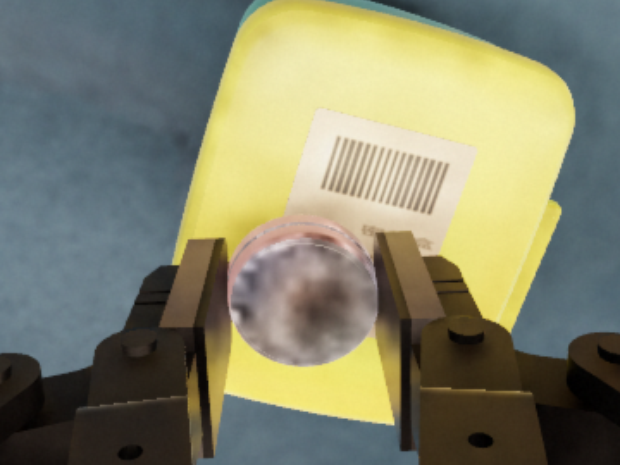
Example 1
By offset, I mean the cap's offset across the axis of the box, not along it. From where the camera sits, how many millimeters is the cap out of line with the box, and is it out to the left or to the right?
13.6 mm, to the left

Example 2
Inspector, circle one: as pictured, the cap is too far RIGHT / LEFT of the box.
Left

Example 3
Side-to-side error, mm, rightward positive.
-13.6 mm

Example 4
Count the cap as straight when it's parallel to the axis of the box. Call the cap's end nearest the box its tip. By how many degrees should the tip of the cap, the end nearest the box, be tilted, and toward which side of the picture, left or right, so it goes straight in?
4° to the left
